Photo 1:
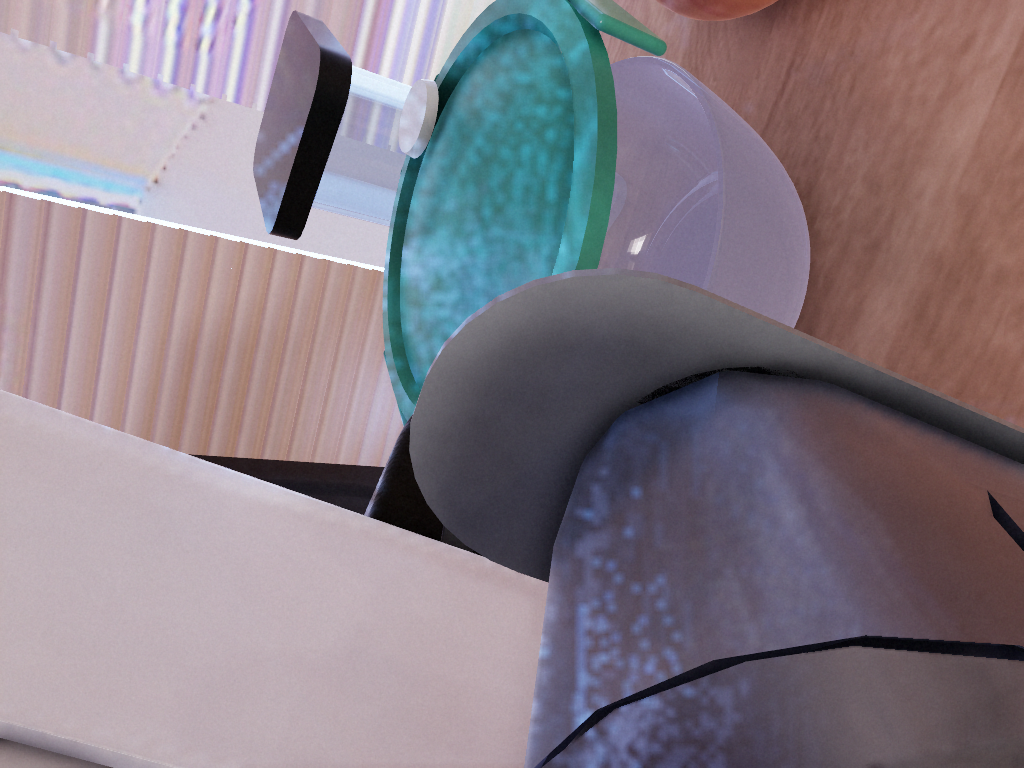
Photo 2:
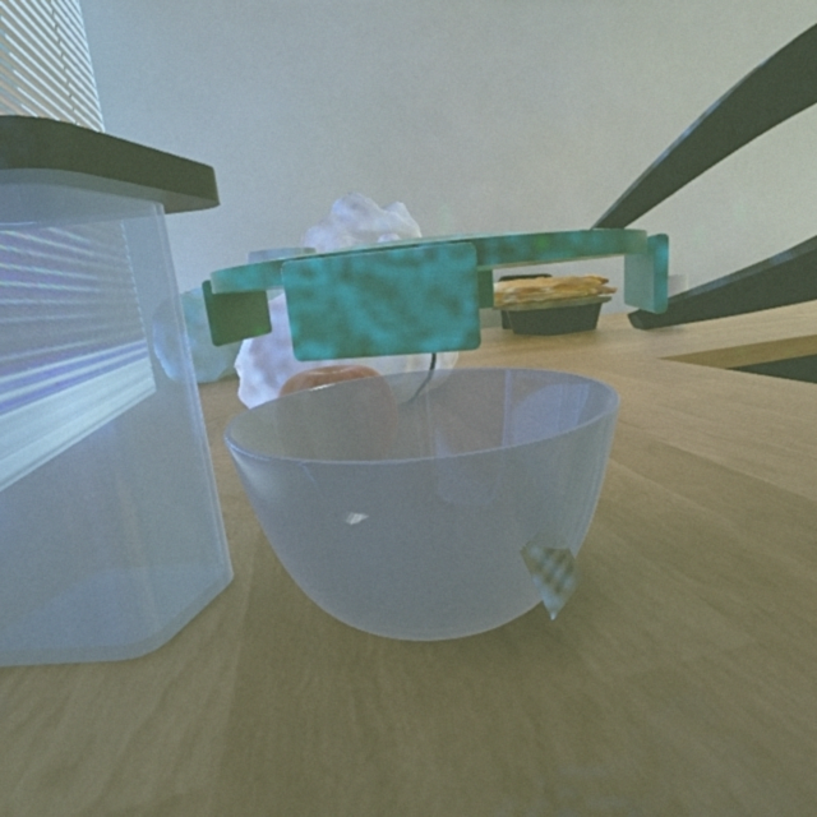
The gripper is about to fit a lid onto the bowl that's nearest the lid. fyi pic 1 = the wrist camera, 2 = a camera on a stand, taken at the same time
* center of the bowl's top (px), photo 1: (579, 252)
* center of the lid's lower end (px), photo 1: (525, 239)
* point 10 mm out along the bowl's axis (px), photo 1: (556, 246)
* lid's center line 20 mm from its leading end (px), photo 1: (473, 226)
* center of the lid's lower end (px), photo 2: (429, 325)
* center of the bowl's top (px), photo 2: (418, 400)
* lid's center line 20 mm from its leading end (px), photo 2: (424, 268)
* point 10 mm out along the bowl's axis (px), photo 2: (416, 373)
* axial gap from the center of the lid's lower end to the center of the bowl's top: 27 mm
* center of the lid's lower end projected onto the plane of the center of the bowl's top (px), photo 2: (435, 397)
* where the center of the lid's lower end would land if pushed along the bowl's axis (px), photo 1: (589, 256)
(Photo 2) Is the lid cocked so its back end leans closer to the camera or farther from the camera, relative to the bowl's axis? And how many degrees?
0.6° closer
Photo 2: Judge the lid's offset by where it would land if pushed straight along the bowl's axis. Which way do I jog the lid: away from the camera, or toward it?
toward
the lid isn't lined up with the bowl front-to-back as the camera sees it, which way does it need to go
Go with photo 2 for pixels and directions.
forward, toward the camera
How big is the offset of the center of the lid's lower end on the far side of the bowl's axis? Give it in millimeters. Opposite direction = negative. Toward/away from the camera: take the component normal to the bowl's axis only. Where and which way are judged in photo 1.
-7
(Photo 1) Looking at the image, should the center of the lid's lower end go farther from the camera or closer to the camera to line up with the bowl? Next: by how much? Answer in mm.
7 mm farther
